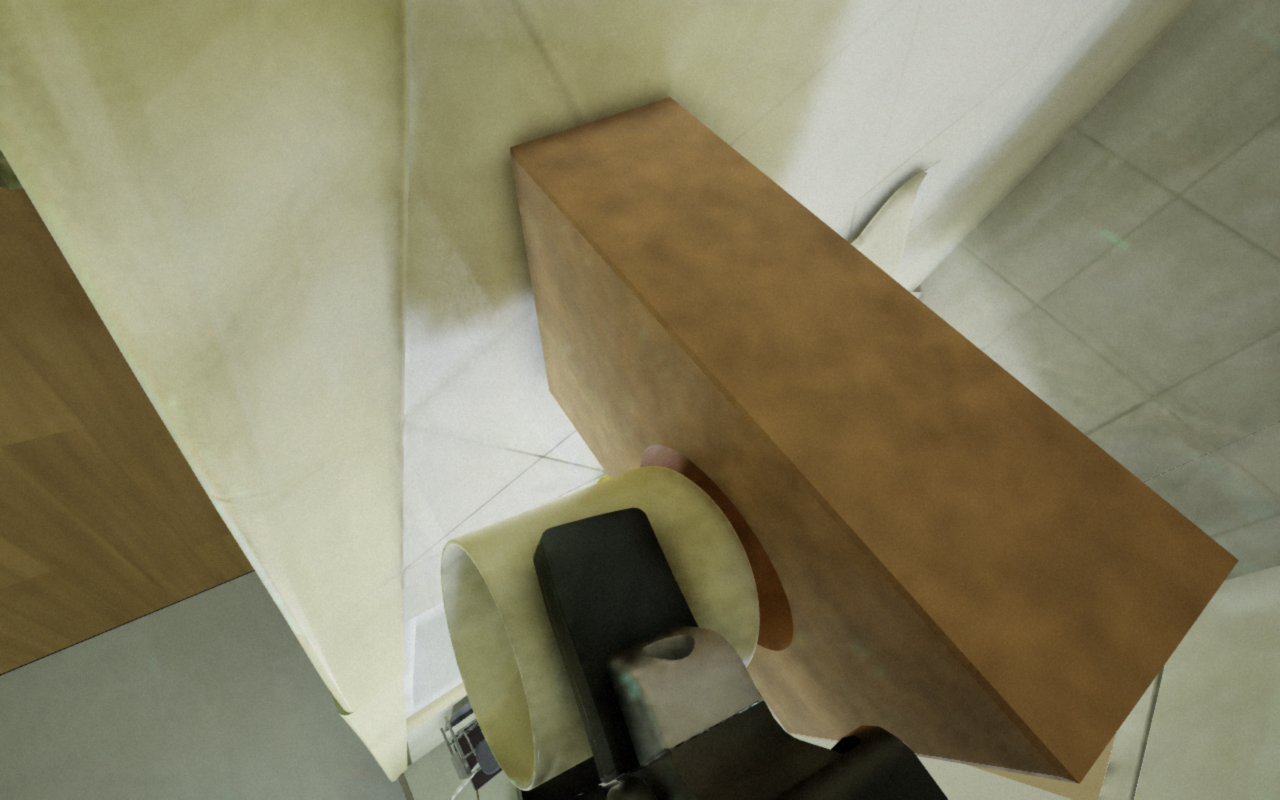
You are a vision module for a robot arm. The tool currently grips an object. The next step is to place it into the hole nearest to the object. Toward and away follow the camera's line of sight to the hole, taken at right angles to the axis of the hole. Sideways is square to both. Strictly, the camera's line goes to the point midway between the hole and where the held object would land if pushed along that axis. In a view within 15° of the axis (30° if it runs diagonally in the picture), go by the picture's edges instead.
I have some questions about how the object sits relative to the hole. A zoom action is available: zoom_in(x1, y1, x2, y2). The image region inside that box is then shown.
zoom_in(320, 290, 830, 800)
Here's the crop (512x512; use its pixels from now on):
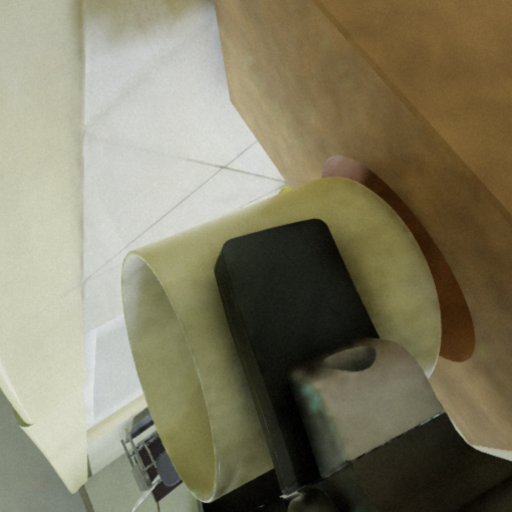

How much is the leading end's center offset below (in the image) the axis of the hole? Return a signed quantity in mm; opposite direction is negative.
+0.6

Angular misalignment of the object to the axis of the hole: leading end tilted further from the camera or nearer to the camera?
Further

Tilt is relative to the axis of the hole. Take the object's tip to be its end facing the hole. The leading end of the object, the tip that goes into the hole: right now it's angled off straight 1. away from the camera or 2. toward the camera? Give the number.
1

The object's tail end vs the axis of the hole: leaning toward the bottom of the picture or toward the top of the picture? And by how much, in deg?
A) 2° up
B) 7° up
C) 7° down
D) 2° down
B

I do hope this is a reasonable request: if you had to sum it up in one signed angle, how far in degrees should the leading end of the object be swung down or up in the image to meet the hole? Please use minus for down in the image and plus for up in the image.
+7°

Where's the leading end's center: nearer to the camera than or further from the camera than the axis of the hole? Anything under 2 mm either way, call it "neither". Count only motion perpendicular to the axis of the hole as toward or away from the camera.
neither

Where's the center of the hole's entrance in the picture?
(386, 256)

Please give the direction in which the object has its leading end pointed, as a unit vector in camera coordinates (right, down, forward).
[0.79, -0.19, 0.58]

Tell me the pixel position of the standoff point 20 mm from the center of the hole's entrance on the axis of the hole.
(326, 300)
